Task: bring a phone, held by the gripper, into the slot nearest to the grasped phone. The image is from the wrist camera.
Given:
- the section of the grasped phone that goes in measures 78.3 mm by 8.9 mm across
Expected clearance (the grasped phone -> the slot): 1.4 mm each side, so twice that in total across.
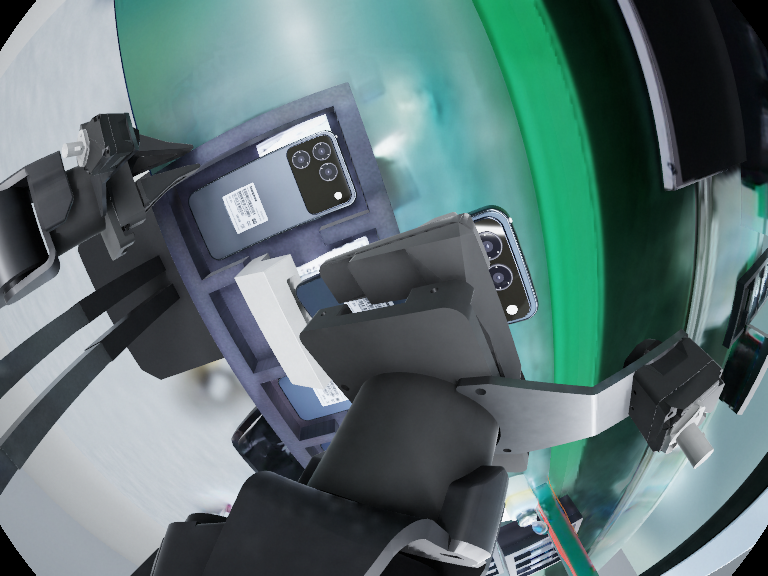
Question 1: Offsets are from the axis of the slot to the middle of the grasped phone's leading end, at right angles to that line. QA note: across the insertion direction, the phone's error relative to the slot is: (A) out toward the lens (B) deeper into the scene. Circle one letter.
A
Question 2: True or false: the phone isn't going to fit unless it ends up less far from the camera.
False
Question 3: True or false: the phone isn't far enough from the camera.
True
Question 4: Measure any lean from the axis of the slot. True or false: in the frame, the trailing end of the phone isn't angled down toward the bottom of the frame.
True
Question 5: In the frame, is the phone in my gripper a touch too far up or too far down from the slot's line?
down
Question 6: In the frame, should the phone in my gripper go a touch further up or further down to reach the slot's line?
up
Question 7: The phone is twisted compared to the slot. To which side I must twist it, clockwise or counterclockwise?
Clockwise
